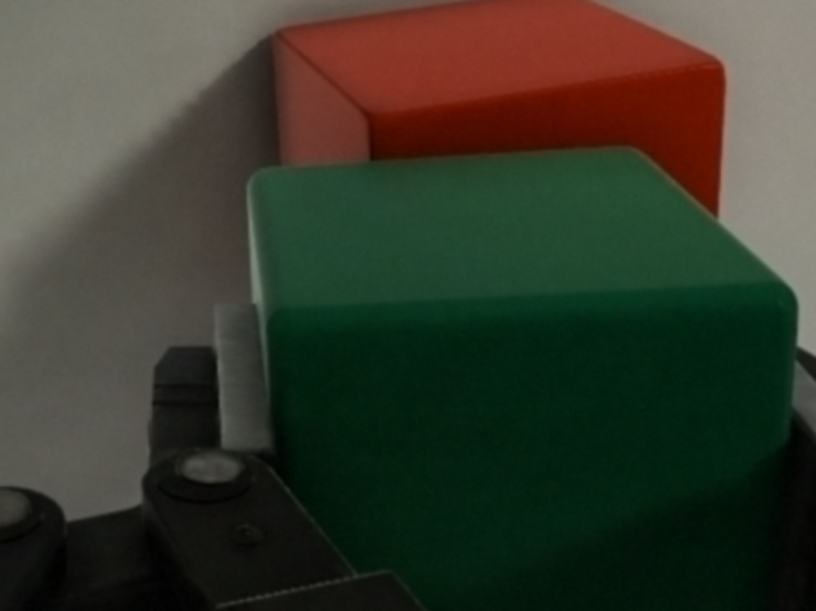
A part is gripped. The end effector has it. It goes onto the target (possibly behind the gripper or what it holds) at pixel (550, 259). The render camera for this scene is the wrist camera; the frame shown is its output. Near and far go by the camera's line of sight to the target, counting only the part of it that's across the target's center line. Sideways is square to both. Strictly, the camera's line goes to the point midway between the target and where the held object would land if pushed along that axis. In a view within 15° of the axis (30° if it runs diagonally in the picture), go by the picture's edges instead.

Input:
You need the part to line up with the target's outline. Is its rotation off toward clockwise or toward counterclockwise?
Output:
It's off toward clockwise.

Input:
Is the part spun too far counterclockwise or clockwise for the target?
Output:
Clockwise

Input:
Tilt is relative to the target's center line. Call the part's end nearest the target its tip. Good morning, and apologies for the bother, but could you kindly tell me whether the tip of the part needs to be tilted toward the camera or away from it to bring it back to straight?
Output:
Toward

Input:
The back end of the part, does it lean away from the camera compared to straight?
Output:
No

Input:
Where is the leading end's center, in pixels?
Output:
(442, 337)

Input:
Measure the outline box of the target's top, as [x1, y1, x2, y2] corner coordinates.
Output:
[367, 59, 731, 446]

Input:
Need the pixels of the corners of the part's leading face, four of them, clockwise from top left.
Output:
(246, 164), (640, 142), (625, 499), (263, 514)

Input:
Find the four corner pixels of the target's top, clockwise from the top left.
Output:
(367, 114), (731, 59), (712, 387), (382, 446)

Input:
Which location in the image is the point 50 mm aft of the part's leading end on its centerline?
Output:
(526, 542)

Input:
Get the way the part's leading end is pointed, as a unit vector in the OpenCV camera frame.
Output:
[0.05, -0.31, 0.95]

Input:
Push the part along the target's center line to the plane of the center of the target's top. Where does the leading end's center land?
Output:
(426, 318)
